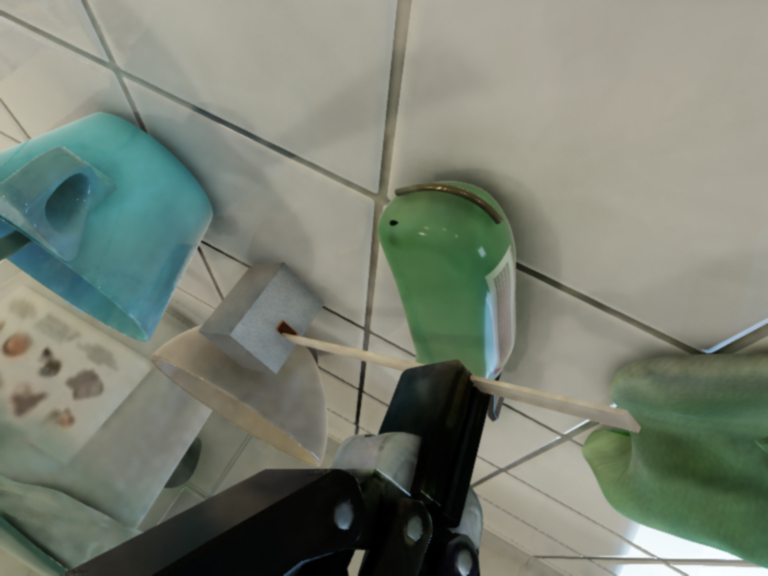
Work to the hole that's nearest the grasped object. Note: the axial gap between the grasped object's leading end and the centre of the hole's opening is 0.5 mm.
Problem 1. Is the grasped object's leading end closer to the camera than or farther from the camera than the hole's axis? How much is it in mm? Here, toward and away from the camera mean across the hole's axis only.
0.0 mm
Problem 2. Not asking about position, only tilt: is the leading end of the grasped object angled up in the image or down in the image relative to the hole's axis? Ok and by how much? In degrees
2.5° up
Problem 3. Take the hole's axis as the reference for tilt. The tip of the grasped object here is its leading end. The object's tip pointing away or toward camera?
away
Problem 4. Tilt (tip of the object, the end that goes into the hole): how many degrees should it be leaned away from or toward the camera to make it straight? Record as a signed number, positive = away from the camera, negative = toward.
-9.1°
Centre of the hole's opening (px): (287, 331)
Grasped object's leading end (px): (286, 337)
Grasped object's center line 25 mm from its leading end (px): (307, 342)
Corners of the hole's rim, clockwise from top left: (283, 320), (296, 333), (290, 342), (277, 329)
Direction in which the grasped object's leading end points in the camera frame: [-0.53, -0.01, 0.85]
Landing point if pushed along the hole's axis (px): (286, 337)
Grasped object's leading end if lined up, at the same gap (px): (287, 331)
